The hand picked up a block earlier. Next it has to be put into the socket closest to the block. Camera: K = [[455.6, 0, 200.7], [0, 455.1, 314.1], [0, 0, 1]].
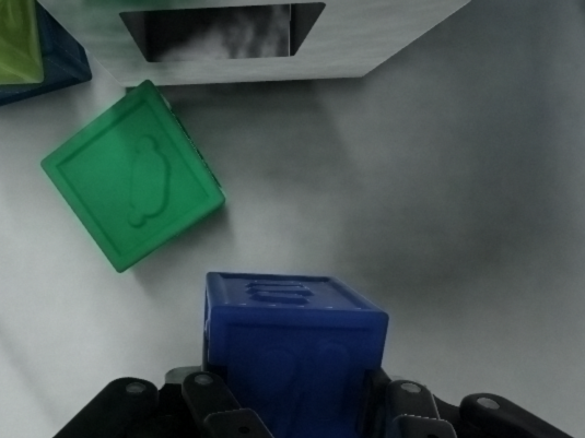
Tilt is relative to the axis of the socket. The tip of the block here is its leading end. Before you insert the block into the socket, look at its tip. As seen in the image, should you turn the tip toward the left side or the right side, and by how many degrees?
The left side, 5 degrees

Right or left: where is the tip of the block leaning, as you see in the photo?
right

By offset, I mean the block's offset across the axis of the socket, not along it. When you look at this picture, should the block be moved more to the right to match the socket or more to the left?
left

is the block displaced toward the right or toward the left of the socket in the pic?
toward the right

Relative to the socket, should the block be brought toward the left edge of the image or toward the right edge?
It should be brought toward the left edge.

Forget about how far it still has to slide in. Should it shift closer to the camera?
No

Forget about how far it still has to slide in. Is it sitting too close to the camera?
Yes

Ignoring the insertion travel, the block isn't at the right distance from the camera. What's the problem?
It's too close to the camera.
